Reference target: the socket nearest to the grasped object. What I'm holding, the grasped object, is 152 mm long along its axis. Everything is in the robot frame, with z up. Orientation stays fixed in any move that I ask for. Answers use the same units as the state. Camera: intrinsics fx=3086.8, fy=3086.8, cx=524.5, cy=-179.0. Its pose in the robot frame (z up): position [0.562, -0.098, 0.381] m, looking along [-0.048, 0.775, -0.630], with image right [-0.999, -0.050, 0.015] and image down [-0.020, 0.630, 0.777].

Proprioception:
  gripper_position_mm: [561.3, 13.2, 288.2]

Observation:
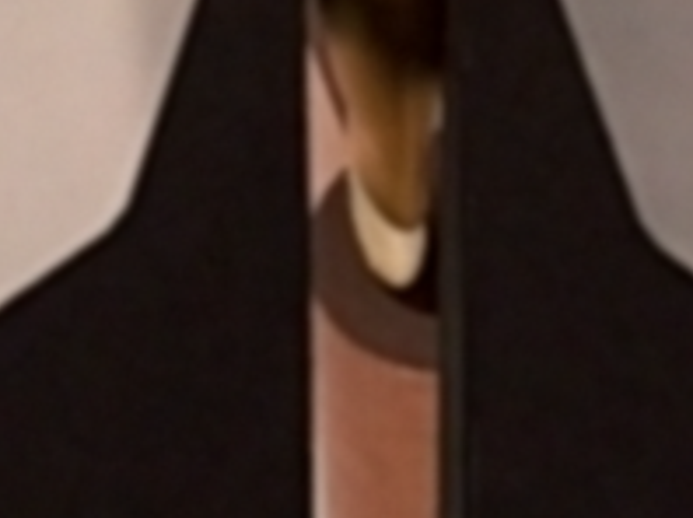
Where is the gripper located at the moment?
[561.3, 13.2, 288.2]
